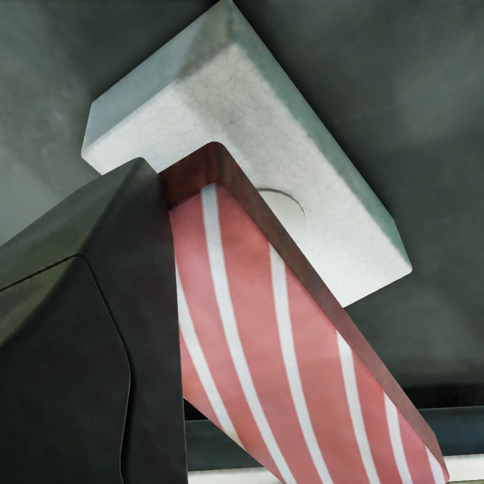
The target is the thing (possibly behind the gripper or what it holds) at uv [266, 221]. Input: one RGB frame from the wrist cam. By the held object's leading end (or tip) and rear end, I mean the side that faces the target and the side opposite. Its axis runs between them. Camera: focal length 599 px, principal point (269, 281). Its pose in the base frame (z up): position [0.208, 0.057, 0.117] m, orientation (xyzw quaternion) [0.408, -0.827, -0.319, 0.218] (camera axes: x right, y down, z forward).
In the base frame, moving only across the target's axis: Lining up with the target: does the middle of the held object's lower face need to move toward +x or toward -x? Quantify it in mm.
3.5 mm -x
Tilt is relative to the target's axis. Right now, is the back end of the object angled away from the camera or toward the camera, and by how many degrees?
Toward the camera, 5 degrees
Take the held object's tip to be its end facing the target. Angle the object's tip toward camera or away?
toward
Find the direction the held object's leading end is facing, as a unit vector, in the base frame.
[-0.08, 0.04, -1.00]
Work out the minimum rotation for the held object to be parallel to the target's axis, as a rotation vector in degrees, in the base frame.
[-2, -4, 0]
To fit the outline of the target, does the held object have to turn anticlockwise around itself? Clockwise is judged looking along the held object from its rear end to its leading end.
Yes
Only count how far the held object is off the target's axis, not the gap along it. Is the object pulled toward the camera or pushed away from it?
pulled
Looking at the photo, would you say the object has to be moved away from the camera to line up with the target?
Yes
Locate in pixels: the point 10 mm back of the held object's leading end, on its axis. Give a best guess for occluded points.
(291, 401)
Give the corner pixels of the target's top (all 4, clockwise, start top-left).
(74, 156), (234, 34), (416, 272), (287, 339)
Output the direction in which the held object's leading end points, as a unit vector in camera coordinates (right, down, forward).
[-0.09, -0.65, 0.76]
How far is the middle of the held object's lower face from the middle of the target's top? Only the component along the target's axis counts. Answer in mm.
37.9 mm
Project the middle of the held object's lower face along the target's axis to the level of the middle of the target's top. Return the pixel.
(263, 208)
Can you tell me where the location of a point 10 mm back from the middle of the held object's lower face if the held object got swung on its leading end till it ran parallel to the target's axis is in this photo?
(292, 404)
